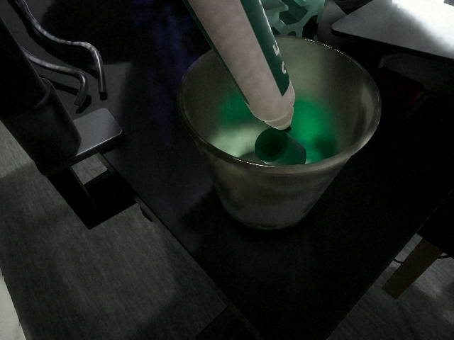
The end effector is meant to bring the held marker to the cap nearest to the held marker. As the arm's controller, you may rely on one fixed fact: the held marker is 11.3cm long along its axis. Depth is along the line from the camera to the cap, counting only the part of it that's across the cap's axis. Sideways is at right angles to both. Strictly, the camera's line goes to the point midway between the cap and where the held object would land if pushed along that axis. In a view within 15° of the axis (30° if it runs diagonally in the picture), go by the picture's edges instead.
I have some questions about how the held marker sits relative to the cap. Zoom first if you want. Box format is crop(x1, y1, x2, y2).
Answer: crop(240, 70, 360, 190)
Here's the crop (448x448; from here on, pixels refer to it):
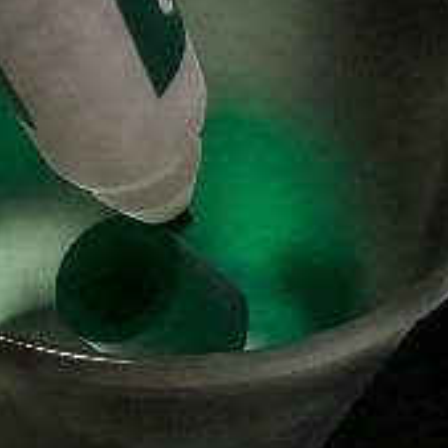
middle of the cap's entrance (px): [115, 277]
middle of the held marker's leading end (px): [170, 221]
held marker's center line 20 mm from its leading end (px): [121, 120]
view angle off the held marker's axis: 33°
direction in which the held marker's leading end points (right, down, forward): [0.39, 0.39, 0.84]
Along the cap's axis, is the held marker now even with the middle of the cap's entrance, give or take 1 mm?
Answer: no
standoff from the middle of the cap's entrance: 6.1 mm
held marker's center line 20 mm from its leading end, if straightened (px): [88, 141]
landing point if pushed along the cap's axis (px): [192, 242]
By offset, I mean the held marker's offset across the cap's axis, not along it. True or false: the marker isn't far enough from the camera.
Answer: True
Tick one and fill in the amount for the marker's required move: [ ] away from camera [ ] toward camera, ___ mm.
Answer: Away from camera, 4.6 mm
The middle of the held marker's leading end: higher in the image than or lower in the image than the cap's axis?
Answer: higher
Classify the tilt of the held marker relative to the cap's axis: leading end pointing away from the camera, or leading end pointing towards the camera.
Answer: away
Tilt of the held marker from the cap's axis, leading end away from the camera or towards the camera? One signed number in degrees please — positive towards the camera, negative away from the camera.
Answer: -3
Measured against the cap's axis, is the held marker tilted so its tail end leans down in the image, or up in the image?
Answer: up
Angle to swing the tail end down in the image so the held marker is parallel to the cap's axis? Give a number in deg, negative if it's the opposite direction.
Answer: 10
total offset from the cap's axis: 10.0 mm
